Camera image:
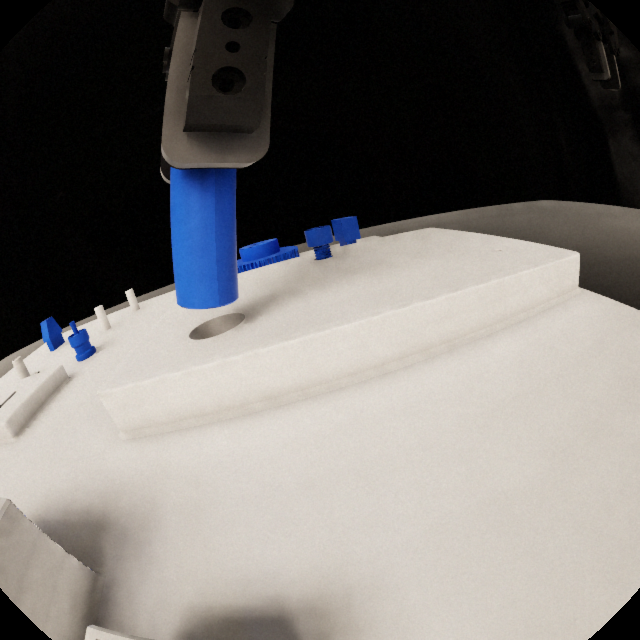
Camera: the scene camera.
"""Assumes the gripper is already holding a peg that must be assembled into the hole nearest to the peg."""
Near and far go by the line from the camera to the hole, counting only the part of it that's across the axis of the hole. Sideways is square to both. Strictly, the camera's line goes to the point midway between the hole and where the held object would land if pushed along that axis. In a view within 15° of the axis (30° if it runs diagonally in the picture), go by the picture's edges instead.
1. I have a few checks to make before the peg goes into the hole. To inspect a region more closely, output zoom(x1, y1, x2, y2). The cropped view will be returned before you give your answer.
zoom(60, 130, 330, 400)
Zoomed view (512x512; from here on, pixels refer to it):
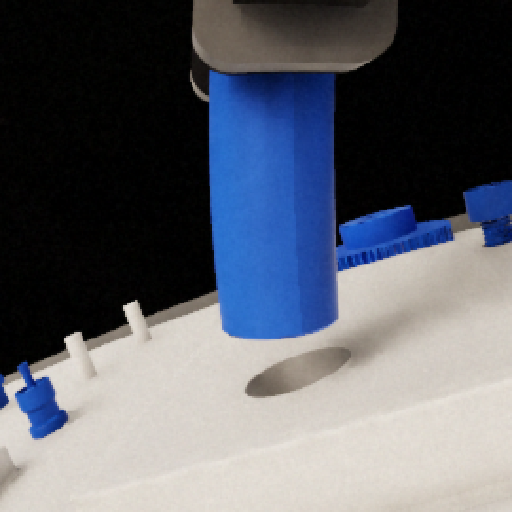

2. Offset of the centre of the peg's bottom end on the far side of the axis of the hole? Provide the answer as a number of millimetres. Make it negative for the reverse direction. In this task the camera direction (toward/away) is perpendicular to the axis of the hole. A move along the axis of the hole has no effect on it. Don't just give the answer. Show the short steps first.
Lower end at (280, 323), hole at (297, 369)
Gap along the axis ≈ 8.5 mm
Pushed straight in, it lands at (301, 380)
Its miss has a component of 11.5 px to the near side
Scale that way ≈ 2.06 px/mm
Offset = 11.5 / 2.06 = 5.6 mm
Final answer: -5.6

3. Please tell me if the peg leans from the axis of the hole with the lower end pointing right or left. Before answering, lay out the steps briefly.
Lower end at (280, 323)
30 mm back along its center line: (271, 95)
If it were straight, that would be at (217, 107)
The difference has a component of 54.9 px right
At about 7.81 px/mm, that's 54.9 / 7.81 = 7.0 mm
Its top leans asin(7.0 / 30) = 13° that way, so its lower end points left
Final answer: left

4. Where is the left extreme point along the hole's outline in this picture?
(244, 390)

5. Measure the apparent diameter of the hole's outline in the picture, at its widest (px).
112 px

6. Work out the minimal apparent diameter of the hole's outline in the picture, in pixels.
33 px

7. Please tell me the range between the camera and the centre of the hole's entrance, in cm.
8.2 cm
